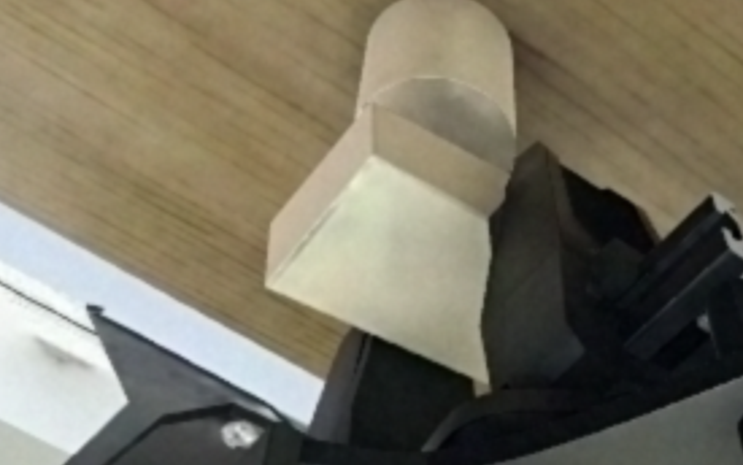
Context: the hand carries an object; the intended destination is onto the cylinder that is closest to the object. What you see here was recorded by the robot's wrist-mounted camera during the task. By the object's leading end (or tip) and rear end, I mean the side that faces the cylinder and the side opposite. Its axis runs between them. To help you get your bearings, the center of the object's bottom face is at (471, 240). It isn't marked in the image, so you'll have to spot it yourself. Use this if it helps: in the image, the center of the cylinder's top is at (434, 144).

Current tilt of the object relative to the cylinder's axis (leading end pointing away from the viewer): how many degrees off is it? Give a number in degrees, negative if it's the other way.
1
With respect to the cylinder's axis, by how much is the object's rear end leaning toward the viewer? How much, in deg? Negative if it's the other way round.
1
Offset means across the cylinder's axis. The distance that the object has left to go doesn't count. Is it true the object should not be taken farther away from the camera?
Yes
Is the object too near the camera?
No
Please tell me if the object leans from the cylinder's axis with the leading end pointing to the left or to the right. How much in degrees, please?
6° left
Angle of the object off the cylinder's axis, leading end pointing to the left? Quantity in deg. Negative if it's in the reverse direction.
6
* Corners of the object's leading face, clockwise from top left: (371, 98), (664, 255), (554, 357), (269, 223)
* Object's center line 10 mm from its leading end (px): (477, 283)
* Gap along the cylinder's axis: 16.3 mm
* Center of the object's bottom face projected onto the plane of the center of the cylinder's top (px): (472, 176)
